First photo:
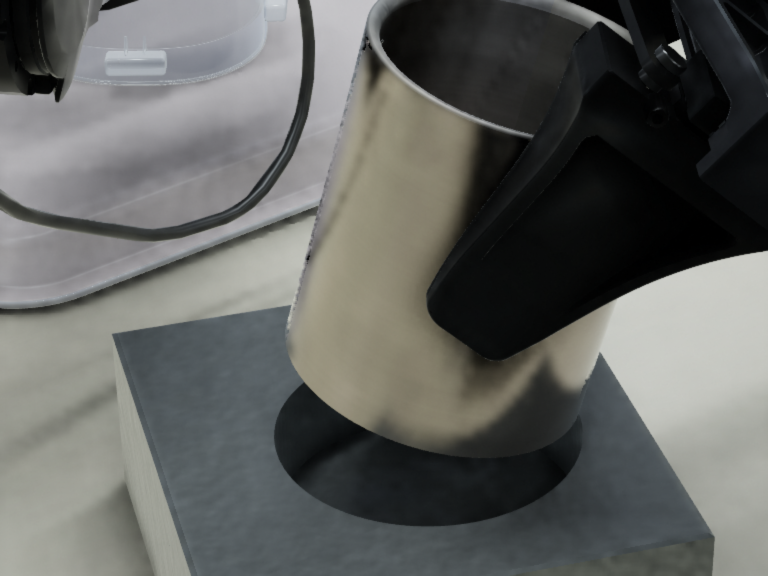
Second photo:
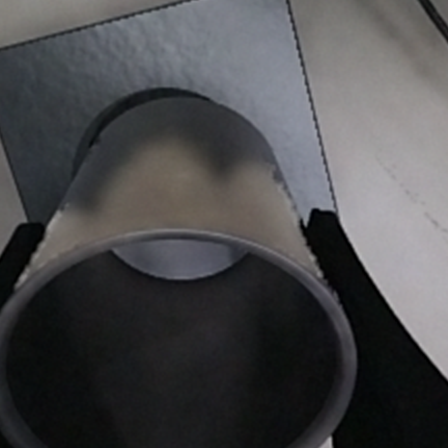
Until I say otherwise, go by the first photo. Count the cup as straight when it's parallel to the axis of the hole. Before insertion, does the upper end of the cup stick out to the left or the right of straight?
right
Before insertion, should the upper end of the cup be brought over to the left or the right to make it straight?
left
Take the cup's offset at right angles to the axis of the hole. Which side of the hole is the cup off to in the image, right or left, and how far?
Right, 1.4 mm
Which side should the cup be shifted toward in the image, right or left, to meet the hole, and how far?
Left, 1.4 mm
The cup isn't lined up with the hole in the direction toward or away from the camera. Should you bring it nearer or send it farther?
Nearer
